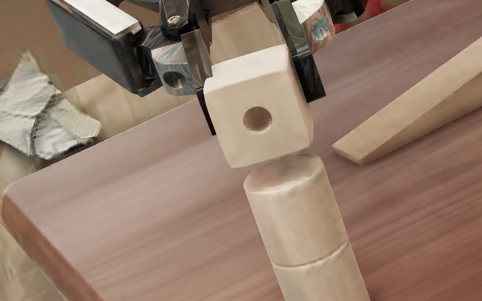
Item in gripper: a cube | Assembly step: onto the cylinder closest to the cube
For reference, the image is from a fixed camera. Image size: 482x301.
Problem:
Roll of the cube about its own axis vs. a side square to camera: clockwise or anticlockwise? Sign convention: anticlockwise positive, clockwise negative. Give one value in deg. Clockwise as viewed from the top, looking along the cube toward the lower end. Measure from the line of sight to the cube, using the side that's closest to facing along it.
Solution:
-9

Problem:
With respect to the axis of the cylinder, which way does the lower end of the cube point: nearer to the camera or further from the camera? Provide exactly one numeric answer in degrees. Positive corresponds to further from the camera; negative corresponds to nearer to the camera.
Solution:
-1

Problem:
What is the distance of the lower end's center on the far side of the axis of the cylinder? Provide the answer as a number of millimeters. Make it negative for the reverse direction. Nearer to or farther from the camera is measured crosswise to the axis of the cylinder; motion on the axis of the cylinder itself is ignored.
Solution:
+0.2

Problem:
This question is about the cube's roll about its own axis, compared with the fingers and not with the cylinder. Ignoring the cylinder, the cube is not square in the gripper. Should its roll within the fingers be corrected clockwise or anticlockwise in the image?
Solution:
Anticlockwise

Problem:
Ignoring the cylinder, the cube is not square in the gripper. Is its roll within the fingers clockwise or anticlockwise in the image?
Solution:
Clockwise

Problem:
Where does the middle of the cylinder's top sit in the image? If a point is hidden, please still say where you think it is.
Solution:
[282, 172]

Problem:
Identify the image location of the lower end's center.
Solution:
[273, 144]

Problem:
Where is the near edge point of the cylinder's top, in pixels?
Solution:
[287, 187]

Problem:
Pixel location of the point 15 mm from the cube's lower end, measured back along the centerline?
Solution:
[259, 106]

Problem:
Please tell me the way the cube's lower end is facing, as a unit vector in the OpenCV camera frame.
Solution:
[0.32, 0.89, 0.34]

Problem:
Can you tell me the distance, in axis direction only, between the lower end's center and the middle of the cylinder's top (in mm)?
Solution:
10.7 mm

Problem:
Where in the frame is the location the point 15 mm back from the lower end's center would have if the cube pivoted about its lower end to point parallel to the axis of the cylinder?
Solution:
[259, 106]
